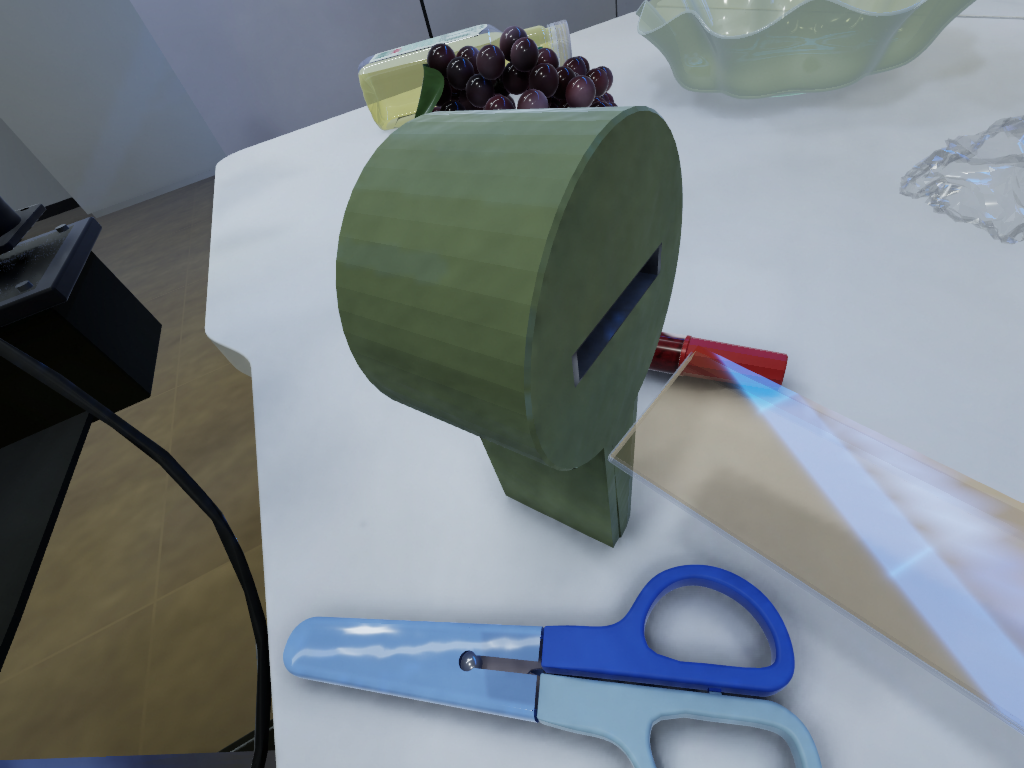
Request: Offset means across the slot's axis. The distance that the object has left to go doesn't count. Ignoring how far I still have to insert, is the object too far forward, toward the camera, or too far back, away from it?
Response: It's too far back.

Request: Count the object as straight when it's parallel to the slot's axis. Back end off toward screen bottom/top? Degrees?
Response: Toward screen bottom, 13°

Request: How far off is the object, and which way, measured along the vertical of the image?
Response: 13.4 mm toward the bottom

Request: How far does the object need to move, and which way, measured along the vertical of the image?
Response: 13.4 mm toward the top

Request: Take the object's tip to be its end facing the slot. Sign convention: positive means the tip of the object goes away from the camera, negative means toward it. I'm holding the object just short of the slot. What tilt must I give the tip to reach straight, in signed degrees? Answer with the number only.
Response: 2
